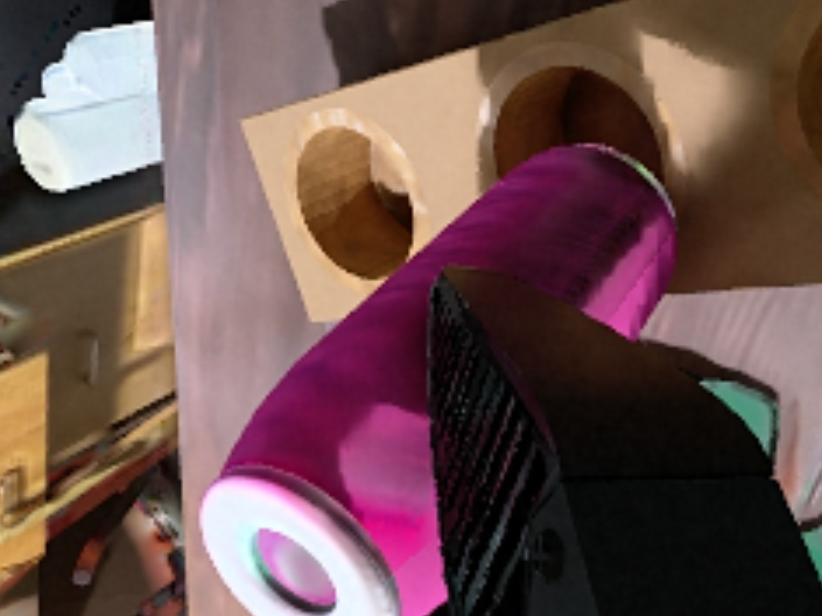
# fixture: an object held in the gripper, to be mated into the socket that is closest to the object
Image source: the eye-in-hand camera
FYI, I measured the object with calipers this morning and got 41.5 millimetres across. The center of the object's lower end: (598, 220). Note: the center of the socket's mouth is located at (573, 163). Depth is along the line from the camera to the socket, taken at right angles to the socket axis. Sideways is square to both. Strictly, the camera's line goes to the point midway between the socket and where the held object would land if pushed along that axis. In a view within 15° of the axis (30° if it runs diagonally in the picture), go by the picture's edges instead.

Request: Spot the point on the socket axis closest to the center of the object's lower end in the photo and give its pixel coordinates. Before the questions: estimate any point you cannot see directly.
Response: (565, 167)

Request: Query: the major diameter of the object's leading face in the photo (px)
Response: 167

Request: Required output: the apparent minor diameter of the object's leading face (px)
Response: 137

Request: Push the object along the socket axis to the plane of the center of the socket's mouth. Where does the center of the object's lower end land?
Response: (605, 215)

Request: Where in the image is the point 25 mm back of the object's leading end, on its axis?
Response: (550, 275)

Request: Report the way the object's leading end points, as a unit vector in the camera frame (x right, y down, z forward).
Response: [0.43, -0.42, 0.80]

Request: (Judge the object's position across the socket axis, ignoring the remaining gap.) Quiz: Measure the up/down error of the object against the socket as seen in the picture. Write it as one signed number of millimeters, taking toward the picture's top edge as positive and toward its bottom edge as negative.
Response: -14 mm

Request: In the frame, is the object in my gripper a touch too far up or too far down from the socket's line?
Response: down

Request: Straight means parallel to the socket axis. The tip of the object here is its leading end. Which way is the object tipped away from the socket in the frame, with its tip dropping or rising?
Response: rising

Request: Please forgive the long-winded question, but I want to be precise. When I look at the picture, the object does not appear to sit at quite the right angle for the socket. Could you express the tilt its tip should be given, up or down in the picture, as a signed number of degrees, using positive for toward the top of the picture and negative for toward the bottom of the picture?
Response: -9°

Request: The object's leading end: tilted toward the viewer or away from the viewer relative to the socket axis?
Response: Away

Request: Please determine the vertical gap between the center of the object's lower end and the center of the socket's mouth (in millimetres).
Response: 3
